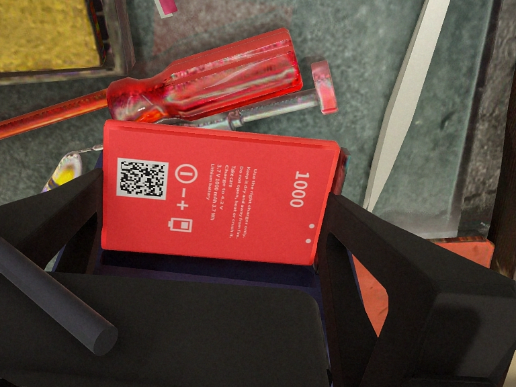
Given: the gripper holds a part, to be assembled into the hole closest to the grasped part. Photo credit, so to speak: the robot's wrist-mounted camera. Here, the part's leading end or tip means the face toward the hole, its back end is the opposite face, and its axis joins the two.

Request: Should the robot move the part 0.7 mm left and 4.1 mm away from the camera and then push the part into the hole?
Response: Not yet. Swing the part's back end 5.8° towards the camera, pivoting on its leading end. Then make that move, and slide it straight in.
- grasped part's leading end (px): (213, 257)
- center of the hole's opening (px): (210, 265)
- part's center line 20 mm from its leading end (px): (220, 203)
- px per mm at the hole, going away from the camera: 2.0
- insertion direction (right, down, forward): [-0.16, 0.82, 0.56]
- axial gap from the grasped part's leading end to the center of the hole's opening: 7.3 mm
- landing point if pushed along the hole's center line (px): (211, 274)
